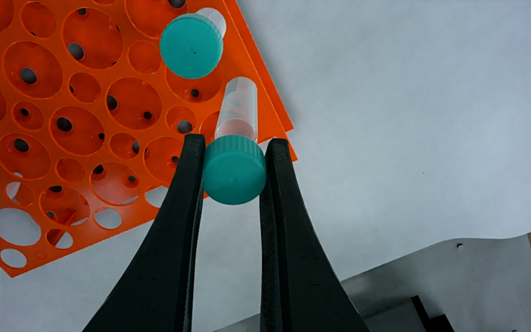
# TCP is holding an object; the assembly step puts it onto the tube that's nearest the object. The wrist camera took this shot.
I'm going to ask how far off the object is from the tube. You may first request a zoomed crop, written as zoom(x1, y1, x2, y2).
zoom(170, 100, 290, 220)
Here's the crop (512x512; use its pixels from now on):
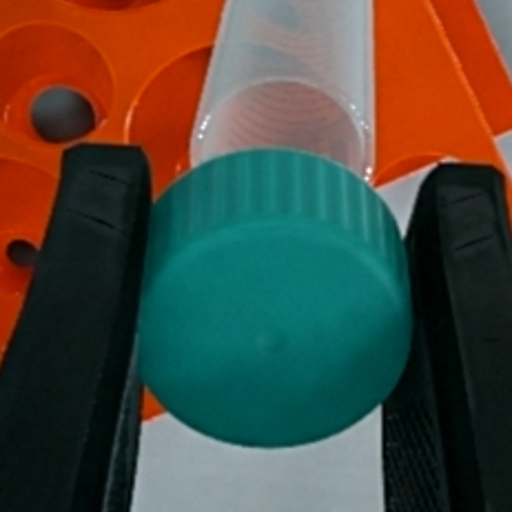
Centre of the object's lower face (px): [270, 265]
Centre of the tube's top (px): [282, 156]
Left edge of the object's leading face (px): [132, 253]
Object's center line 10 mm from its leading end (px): [271, 337]
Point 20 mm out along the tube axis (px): [269, 253]
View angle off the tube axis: 22.8°
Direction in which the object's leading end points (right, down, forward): [-0.08, -0.54, 0.84]
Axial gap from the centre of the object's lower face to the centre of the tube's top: 21 mm
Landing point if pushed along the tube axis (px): [284, 160]

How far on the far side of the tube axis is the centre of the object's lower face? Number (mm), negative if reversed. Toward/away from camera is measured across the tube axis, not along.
0

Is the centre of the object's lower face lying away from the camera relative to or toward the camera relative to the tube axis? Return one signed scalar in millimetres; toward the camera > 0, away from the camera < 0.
0

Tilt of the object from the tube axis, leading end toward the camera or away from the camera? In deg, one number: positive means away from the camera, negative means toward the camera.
-5.5

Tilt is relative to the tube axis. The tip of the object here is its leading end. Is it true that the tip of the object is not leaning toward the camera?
No

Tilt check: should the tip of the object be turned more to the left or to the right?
right

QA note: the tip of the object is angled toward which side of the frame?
Left
